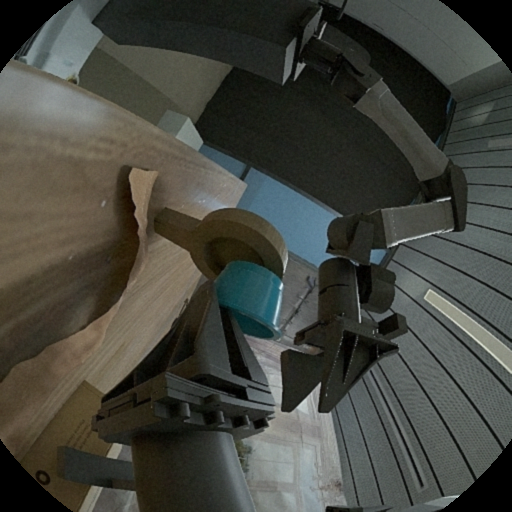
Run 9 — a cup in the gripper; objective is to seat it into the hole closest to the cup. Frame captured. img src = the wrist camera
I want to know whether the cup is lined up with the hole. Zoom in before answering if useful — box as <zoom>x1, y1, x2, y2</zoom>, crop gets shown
<zoom>200, 210, 370, 380</zoom>
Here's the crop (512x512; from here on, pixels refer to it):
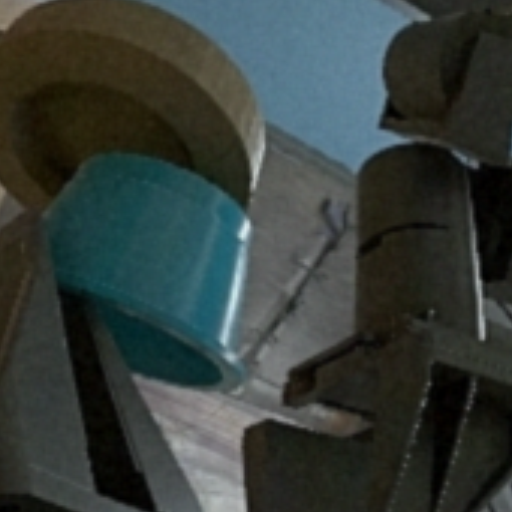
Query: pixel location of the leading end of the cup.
[163, 208]
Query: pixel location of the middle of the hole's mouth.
[99, 160]
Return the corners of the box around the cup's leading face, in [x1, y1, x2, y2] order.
[78, 152, 252, 254]
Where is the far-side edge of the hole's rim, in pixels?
[79, 214]
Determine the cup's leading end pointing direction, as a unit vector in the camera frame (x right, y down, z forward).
[0.34, -0.79, 0.51]
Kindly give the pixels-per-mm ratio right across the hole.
3.3
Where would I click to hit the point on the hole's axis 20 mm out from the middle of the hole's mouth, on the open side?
[74, 208]
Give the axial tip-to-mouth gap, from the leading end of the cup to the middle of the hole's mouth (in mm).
8.2
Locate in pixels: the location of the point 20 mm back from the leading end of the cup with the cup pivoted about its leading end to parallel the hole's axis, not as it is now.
[141, 261]
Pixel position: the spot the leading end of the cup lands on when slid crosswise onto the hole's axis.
[89, 179]
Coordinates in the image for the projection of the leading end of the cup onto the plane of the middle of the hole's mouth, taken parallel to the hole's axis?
[170, 188]
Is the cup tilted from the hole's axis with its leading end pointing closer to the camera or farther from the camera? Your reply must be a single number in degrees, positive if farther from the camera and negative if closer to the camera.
-13
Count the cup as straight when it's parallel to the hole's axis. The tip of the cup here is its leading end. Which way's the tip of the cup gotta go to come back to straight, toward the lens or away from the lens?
Away
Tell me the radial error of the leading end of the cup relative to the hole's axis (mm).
23.2
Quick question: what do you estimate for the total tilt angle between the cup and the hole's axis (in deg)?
13
